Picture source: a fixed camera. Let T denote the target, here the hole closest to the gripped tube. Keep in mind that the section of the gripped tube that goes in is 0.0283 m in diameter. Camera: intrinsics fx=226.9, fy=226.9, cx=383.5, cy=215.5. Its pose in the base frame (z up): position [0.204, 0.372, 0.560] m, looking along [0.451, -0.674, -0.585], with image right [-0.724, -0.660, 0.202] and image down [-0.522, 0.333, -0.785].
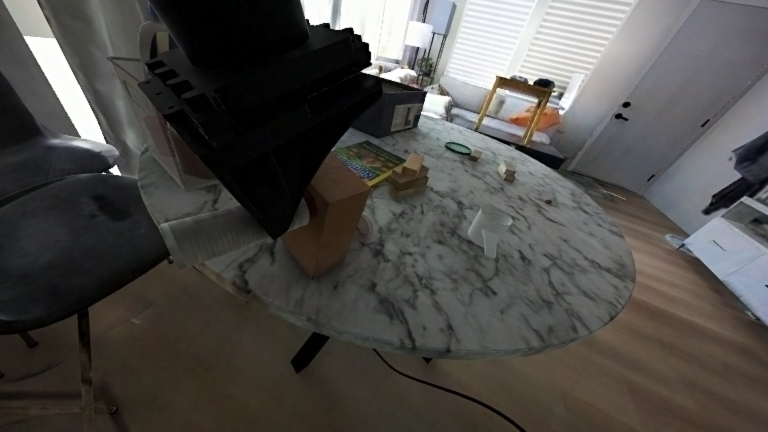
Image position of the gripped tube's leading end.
(300, 208)
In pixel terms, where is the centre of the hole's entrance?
(306, 203)
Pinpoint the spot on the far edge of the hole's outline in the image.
(298, 206)
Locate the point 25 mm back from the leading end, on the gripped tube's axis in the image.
(269, 218)
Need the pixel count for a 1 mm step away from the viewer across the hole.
0.6
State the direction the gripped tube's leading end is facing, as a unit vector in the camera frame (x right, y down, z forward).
[0.67, -0.30, 0.68]
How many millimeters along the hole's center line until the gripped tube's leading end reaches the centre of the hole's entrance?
6 mm
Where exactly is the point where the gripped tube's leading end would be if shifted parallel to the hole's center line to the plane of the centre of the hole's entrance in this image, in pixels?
(306, 206)
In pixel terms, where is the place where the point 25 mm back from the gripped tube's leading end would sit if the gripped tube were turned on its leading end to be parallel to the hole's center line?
(269, 219)
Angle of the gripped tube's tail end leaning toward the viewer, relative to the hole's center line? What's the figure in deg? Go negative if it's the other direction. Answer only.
0.0
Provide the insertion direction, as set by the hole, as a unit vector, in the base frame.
[0.00, -1.00, 0.00]
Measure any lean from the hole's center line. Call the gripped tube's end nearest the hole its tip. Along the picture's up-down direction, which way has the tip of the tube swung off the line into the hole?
Downward
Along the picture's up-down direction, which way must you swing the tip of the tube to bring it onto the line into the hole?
Upward
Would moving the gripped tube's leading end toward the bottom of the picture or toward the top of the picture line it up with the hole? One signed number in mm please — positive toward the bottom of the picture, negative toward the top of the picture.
-2
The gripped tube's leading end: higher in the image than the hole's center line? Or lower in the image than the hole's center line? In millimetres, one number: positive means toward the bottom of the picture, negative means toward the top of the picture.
+2
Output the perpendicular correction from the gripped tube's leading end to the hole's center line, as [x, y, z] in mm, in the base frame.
[0.3, 0.0, 2.8]
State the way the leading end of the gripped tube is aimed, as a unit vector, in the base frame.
[-0.02, -1.00, -0.02]
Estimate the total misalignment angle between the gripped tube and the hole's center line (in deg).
1.8
